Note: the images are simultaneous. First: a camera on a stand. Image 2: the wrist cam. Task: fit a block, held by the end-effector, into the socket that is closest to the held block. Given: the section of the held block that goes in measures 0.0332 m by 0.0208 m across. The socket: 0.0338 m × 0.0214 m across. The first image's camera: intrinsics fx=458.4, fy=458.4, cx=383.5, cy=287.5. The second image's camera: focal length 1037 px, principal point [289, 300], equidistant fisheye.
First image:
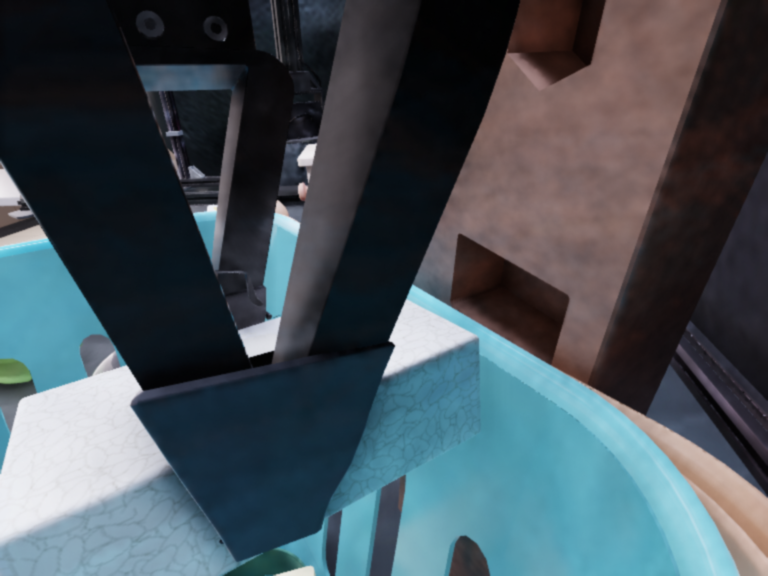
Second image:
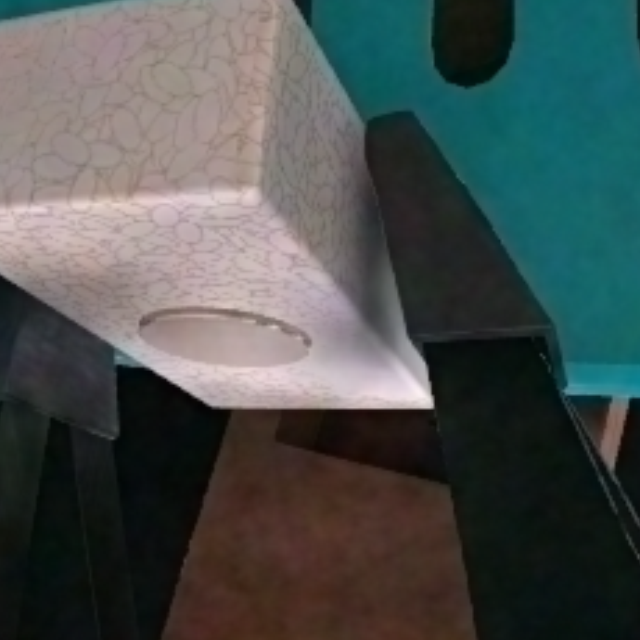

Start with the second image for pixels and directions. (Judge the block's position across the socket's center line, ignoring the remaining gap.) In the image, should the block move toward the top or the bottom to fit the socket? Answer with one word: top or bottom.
bottom
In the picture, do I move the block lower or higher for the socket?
Move it lower in the picture.
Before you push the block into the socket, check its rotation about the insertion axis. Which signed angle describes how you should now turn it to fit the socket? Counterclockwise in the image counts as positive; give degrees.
-12°
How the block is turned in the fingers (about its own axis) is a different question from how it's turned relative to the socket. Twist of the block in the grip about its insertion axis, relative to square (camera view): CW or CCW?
CW
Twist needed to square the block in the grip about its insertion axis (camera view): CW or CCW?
CCW
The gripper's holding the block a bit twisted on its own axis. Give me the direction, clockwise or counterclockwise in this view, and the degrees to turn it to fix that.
Counterclockwise, 9°
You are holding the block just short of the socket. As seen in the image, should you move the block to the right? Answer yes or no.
Yes
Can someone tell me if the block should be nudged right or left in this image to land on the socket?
It should be nudged right.
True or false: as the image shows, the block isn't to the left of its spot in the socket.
False
